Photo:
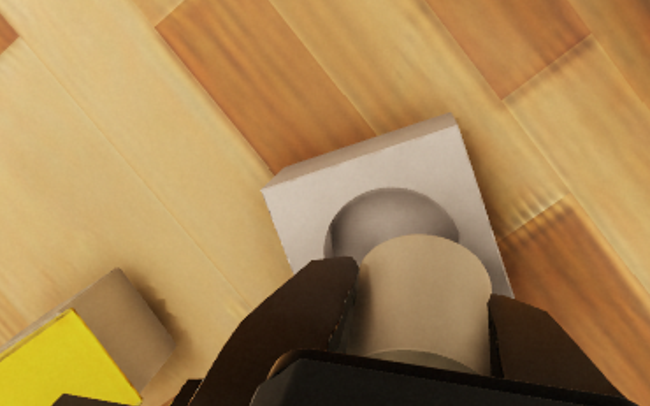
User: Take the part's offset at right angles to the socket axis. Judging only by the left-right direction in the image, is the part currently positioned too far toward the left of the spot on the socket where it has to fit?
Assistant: No

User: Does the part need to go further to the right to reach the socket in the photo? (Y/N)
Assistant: N

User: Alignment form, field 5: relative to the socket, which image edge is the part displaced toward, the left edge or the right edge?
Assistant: Right edge

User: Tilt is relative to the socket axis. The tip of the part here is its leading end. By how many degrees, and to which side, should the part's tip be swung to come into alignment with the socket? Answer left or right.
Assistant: 3 degrees, left

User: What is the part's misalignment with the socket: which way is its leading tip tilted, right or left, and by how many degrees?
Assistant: Right, 3 degrees

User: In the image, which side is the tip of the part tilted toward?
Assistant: Right

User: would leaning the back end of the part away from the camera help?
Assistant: no

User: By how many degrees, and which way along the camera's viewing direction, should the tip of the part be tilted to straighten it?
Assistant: 18° away from the camera

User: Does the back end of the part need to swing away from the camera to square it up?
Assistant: No

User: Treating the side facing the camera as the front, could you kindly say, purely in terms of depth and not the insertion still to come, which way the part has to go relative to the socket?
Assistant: Toward the front

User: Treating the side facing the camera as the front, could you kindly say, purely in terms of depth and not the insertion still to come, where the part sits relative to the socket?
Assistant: Behind it

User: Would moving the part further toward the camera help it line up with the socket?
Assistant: Yes
